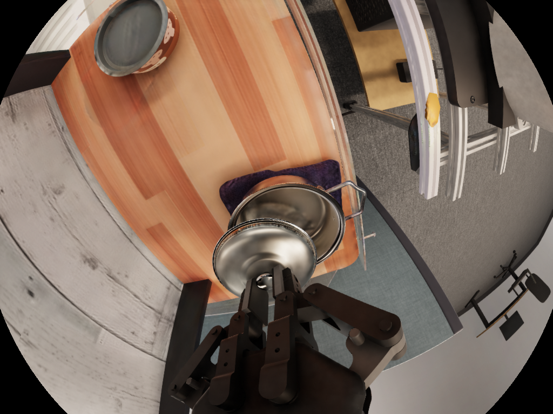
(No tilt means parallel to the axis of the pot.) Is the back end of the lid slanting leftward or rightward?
It slants rightward.

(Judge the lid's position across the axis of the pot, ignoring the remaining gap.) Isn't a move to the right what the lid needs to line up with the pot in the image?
Yes

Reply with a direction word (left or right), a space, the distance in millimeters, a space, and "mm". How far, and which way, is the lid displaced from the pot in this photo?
left 21.0 mm

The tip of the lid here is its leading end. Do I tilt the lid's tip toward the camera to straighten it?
Yes.

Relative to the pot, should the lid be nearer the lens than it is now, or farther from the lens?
Nearer

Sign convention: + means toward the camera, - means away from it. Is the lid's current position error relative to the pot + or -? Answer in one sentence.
The error is -.
